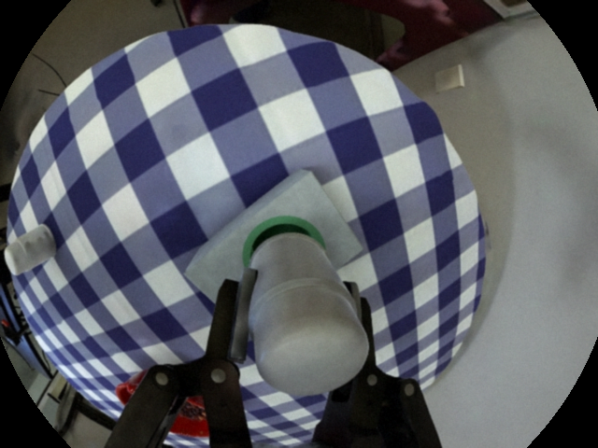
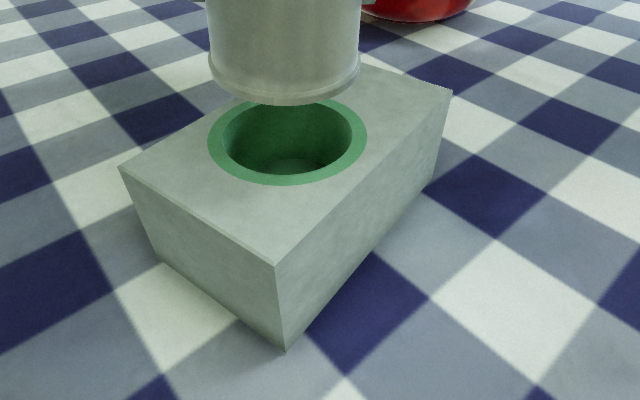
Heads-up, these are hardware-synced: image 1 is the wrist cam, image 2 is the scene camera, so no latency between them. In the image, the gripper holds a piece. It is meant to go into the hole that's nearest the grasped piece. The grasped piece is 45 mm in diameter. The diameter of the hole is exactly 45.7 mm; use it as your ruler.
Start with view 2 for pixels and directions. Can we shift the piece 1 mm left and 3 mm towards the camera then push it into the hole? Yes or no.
No. That move goes the wrong way. Swing the piece's rear end 2.4° left and 4.8° away from the camera, pivoting on its leading end. Shift the piece 1 mm left and 3 mm away from the camera. Then slide it straight in.
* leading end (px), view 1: (289, 272)
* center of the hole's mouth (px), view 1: (284, 256)
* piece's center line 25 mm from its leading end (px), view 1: (296, 295)
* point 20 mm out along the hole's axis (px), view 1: (288, 271)
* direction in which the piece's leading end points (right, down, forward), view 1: [-0.14, -0.19, 0.97]
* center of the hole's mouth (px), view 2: (287, 133)
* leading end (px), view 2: (285, 62)
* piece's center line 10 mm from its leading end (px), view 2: (284, 29)
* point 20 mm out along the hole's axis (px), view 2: (284, 80)
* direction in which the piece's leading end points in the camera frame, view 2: [-0.04, 0.66, 0.75]
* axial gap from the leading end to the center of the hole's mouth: 28 mm
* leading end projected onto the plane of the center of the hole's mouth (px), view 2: (290, 138)
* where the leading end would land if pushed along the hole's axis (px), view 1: (284, 252)
